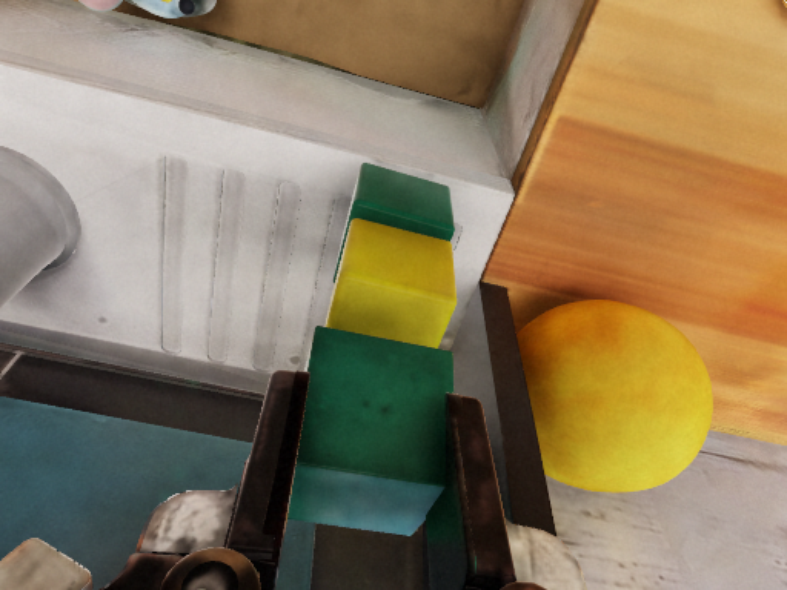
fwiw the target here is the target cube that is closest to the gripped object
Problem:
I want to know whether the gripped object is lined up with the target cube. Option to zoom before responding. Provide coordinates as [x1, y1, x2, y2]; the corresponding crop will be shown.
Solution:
[140, 90, 580, 530]
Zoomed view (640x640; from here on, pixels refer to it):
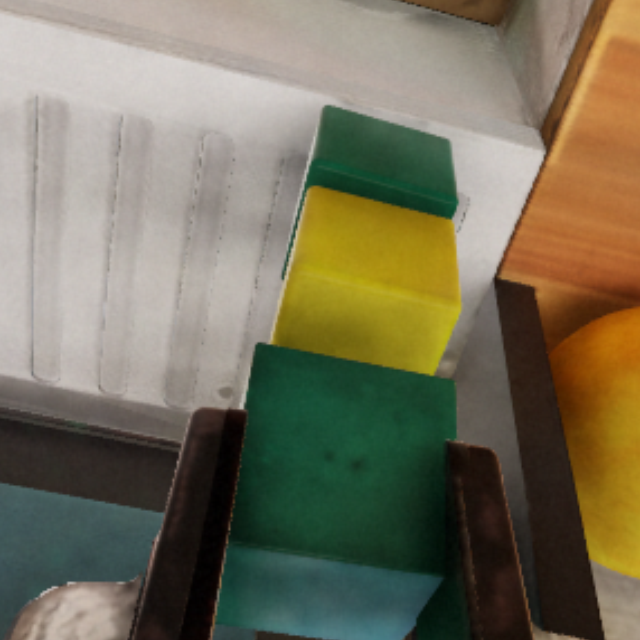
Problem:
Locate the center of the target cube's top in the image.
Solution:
(355, 356)
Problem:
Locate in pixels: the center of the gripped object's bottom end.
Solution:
(336, 412)
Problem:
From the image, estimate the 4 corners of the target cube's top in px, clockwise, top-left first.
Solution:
(290, 269), (463, 310), (411, 432), (257, 399)
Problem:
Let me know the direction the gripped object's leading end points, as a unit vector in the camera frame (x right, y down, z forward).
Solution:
[0.05, -0.76, 0.65]
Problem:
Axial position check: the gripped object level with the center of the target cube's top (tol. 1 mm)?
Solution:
no
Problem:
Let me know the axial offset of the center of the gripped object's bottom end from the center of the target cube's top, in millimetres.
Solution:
16
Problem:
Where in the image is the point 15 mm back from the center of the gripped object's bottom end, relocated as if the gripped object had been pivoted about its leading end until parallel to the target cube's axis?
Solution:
(328, 488)
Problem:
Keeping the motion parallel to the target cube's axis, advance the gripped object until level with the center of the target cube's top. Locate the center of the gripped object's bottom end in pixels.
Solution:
(342, 345)
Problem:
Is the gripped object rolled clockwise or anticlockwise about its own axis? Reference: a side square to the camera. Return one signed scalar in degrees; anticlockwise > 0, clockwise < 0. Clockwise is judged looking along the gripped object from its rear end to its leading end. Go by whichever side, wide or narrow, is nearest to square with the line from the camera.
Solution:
-10
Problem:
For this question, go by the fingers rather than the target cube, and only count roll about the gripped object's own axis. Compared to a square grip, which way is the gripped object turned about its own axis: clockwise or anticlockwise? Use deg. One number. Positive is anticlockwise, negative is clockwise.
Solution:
-4
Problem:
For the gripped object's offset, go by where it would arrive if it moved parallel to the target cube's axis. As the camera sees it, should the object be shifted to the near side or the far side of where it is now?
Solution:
the far side
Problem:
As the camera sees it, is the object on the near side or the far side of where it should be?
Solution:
the near side
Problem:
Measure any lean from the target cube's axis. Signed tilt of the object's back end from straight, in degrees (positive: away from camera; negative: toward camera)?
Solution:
+13°
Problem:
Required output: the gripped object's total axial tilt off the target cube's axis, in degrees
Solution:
13
